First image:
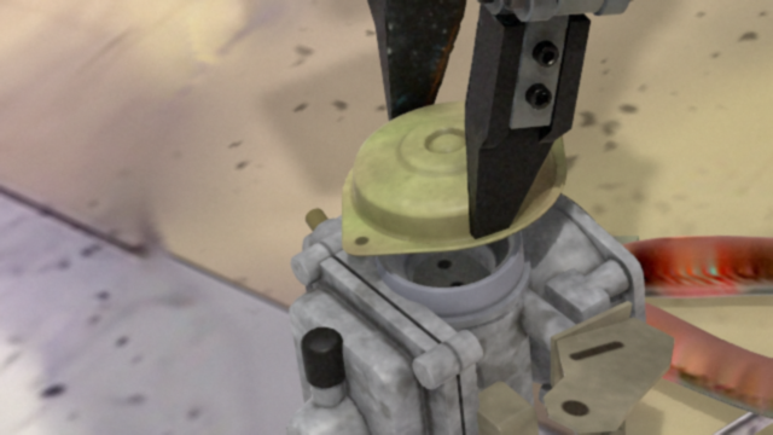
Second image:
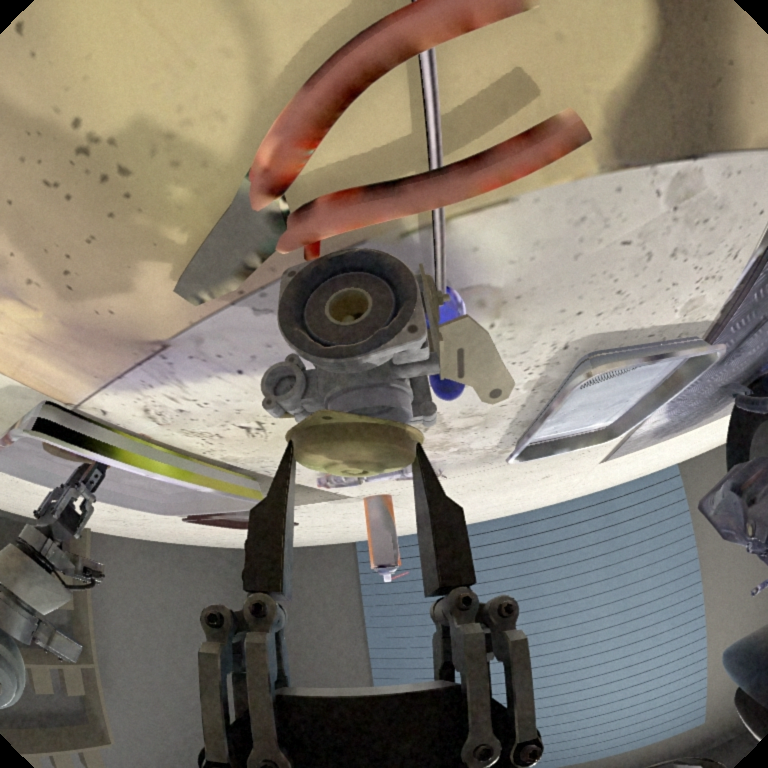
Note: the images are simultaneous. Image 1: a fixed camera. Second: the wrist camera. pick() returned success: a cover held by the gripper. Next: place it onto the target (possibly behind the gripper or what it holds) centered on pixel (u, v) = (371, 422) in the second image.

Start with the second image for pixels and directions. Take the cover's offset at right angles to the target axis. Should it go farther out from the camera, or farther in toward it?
Farther out from the camera, 7 mm.
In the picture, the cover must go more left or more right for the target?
More right
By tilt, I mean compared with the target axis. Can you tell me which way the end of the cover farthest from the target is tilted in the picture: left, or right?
Left
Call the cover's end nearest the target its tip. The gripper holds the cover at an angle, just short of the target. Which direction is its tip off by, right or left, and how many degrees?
Right, 6 degrees
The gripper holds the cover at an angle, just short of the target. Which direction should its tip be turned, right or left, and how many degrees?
Left, 6 degrees
